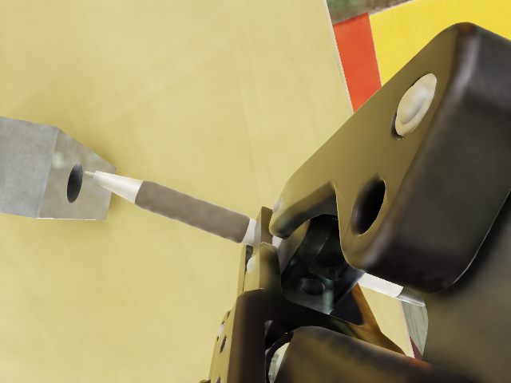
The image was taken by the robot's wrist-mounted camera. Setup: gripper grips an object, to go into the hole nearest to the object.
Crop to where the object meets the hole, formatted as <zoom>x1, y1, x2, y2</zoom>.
<zoom>20, 60, 200, 240</zoom>
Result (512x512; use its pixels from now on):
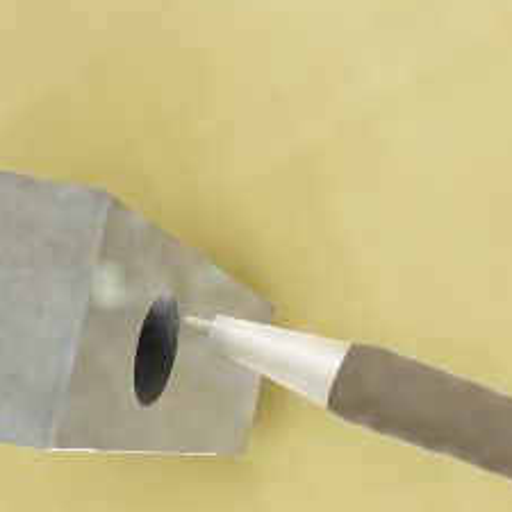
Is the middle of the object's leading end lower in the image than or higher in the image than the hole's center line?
higher
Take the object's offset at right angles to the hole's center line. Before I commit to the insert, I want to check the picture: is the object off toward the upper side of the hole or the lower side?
It's off toward the upper side in the picture.
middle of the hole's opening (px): (157, 349)
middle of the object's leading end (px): (186, 320)
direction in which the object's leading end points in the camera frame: [-0.93, -0.35, -0.13]
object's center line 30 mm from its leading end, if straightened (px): (444, 365)
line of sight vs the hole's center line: 72°
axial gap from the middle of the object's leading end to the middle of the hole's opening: 2.3 mm
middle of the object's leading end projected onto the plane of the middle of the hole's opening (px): (166, 317)
